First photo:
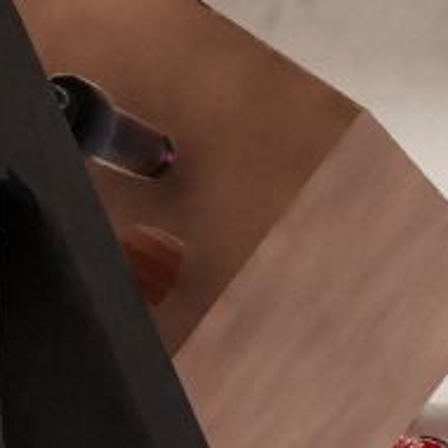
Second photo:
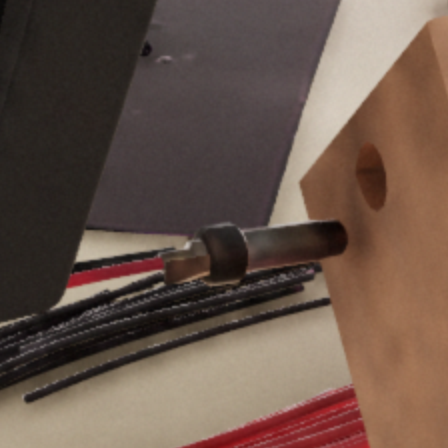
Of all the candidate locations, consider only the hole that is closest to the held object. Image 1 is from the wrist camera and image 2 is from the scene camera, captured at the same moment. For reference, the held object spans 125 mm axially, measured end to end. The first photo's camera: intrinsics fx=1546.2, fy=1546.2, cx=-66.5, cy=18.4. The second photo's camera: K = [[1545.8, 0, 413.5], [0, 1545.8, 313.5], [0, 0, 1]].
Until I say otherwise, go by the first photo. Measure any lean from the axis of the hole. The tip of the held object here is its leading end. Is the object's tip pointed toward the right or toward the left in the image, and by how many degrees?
Toward the right, 4°
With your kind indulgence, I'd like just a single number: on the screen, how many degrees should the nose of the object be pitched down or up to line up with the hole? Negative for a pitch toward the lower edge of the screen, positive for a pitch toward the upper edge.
-4°
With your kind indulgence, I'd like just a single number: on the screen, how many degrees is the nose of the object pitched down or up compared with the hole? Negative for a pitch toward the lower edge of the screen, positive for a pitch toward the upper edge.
+4°
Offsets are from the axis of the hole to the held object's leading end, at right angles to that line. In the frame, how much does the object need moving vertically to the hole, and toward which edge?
7.5 mm, toward the bottom edge
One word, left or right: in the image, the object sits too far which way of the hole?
right
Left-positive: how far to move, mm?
2.4 mm
